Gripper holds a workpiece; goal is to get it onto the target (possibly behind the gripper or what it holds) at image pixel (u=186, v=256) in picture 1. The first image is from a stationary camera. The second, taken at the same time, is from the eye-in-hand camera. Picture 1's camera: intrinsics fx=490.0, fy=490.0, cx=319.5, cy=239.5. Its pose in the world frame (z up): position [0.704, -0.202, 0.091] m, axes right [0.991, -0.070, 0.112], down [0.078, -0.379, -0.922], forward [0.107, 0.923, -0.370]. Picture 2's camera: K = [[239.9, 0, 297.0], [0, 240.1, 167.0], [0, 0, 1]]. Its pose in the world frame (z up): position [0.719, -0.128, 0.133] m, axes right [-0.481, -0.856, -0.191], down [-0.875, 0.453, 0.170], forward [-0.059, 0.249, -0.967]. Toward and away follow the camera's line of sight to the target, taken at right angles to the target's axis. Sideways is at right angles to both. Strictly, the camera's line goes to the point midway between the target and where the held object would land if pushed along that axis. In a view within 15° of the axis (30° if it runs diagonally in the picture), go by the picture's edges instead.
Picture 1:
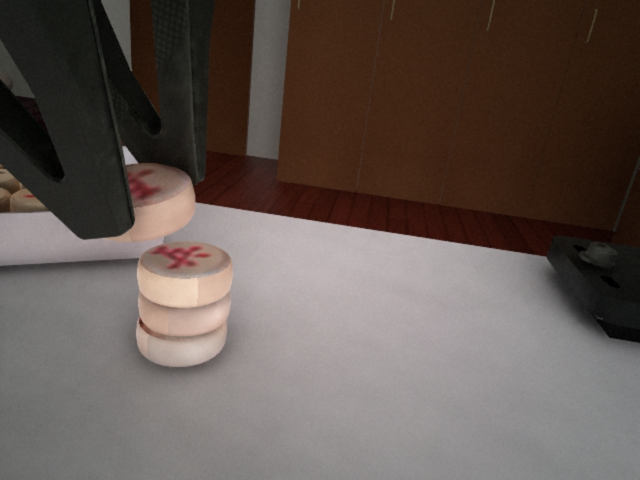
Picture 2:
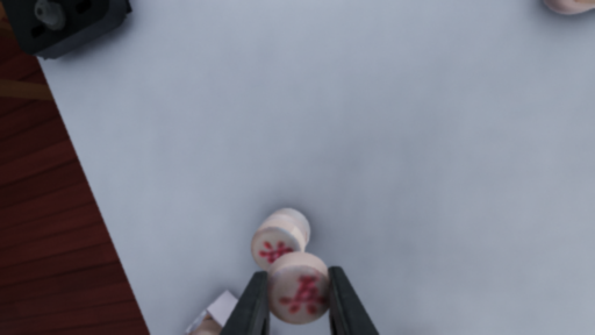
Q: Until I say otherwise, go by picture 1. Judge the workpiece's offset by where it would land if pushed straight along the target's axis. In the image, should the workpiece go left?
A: No
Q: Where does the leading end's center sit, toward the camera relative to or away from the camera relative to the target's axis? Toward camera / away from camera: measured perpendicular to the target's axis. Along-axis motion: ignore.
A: toward
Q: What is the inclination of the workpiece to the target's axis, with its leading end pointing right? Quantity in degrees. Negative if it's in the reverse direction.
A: 8
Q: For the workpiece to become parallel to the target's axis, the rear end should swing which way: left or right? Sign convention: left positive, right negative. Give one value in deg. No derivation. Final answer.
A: -8
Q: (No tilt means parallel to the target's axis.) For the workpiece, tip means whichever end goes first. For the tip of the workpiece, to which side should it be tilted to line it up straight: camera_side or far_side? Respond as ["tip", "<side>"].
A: ["tip", "camera_side"]
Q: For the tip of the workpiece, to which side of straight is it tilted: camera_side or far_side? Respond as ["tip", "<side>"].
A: ["tip", "far_side"]
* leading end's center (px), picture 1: (142,217)
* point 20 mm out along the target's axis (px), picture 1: (187,189)
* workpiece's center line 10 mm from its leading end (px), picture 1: (135,181)
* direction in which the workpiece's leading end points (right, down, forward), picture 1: [-0.02, 0.85, 0.53]
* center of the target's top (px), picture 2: (275,251)
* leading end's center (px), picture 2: (298,279)
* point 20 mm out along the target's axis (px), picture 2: (261,277)
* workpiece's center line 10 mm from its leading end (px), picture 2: (298,296)
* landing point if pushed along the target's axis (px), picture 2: (304,259)
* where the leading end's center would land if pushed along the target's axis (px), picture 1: (143,271)
